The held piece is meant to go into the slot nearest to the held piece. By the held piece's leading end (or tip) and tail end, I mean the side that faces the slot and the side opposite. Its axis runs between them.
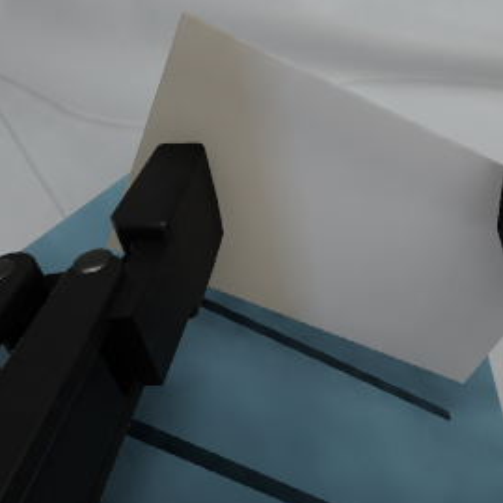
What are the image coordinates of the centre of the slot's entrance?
(294, 344)

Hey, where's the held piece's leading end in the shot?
(297, 319)

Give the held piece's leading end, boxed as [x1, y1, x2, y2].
[107, 245, 461, 384]

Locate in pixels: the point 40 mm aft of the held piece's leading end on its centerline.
(397, 147)

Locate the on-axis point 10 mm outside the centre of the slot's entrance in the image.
(315, 310)

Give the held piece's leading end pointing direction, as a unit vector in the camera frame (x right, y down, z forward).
[-0.44, 0.80, 0.41]

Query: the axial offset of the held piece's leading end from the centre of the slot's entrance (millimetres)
10.6 mm

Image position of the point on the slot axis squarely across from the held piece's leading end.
(316, 308)

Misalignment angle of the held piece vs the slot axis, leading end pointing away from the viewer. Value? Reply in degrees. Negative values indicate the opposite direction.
4

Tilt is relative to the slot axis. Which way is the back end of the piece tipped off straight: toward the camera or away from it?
The back end is tipped toward the camera.

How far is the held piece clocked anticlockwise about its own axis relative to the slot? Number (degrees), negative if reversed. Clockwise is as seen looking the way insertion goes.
5

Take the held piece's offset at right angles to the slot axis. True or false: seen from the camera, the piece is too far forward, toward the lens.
True

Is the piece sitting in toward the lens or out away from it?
in
